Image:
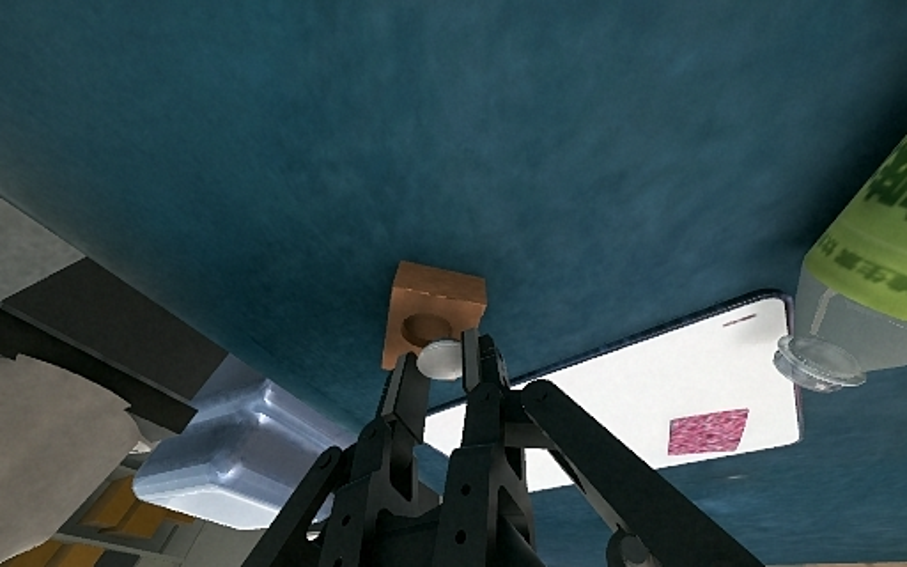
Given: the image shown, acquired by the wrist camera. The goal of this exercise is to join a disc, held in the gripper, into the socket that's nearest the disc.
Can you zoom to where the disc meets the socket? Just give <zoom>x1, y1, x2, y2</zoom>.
<zoom>370, 240, 550, 420</zoom>
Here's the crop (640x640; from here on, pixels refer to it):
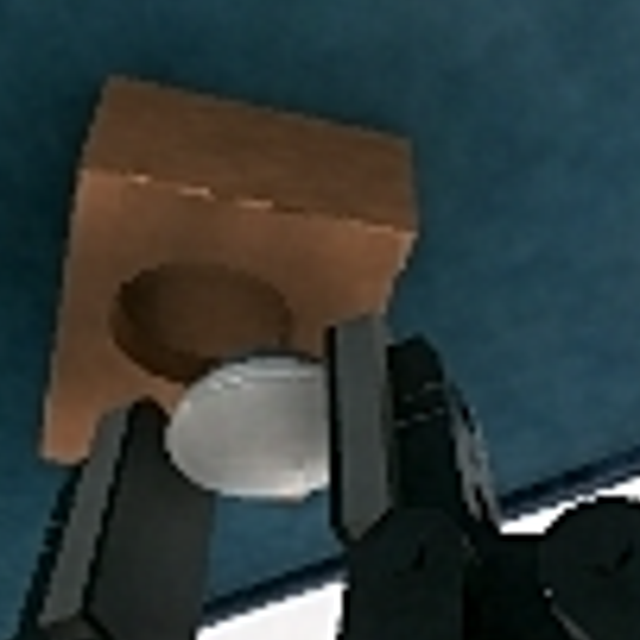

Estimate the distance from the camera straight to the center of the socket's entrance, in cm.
16.5 cm

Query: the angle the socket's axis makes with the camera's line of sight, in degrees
48

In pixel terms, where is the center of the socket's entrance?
(202, 328)

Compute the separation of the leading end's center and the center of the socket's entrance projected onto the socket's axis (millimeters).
15.0

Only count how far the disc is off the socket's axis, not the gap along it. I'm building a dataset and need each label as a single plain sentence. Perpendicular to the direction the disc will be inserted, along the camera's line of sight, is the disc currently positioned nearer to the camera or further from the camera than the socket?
It is positioned nearer to the camera.

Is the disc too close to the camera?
Yes.

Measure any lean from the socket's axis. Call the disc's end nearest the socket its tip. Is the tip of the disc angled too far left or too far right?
Too far left

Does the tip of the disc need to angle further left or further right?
Further right

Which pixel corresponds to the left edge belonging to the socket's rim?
(108, 318)

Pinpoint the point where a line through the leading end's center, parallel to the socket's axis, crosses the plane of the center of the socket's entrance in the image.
(273, 312)

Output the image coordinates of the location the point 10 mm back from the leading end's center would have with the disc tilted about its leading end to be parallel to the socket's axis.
(262, 447)

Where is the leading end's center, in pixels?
(267, 388)

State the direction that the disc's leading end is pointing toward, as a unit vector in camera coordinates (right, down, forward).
[-0.08, -0.64, 0.76]

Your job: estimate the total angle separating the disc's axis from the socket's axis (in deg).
7
